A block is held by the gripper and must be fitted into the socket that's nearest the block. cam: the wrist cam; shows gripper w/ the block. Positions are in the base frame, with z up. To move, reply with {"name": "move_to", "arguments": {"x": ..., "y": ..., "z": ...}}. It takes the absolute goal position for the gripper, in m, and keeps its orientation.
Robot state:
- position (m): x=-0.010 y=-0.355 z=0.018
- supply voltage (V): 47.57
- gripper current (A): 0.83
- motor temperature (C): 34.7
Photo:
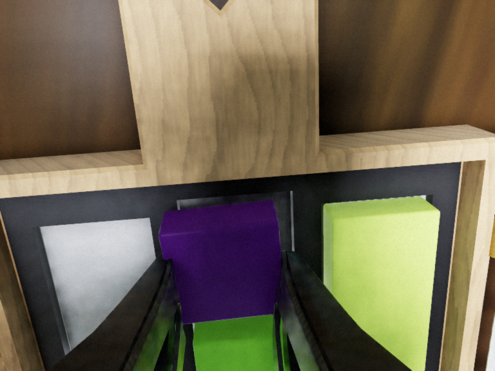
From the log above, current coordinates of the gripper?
x=-0.010 y=-0.355 z=0.018

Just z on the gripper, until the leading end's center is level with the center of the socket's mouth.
{"name": "move_to", "arguments": {"x": -0.010, "y": -0.355, "z": 0.016}}
